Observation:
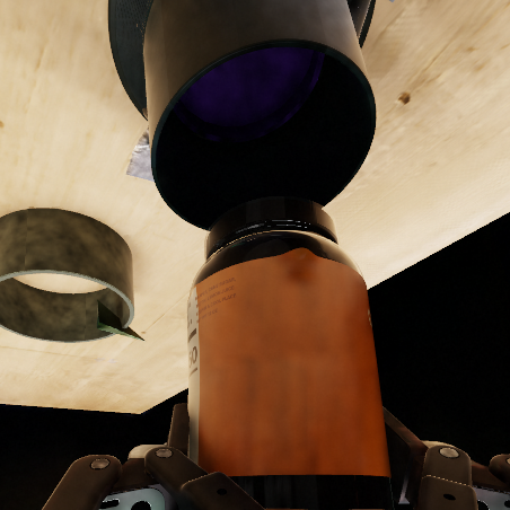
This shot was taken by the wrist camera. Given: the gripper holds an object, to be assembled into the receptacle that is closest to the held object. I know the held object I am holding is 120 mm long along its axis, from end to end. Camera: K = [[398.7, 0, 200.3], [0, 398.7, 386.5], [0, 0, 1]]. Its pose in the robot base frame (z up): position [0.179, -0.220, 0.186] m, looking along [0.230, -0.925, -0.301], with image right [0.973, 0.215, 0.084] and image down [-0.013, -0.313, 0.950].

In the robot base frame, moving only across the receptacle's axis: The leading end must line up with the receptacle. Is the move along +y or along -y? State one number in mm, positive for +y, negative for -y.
28.4
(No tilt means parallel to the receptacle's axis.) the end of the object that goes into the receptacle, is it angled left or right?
right
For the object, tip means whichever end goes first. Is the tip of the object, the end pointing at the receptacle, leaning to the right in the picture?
Yes
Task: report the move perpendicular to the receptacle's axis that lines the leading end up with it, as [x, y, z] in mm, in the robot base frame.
[-13.1, 28.4, 0.0]
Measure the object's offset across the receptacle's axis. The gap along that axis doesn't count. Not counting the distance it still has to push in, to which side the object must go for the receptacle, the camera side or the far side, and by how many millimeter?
To the camera side, 31.2 mm.
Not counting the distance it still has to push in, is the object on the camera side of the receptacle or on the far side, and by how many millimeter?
On the far side, 31.2 mm.
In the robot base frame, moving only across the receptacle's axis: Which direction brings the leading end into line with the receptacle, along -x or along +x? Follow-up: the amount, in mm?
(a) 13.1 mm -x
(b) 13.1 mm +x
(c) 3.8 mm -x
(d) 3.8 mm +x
a
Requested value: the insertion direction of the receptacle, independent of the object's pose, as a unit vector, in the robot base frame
[0.00, 0.00, -1.00]
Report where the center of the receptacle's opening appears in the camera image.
[260, 163]
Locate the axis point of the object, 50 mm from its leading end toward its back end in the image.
[275, 352]
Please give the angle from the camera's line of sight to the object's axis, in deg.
55.0°
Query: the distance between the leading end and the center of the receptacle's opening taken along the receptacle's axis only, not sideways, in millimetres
12.1 mm
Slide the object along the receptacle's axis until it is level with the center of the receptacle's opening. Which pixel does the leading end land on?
[265, 220]
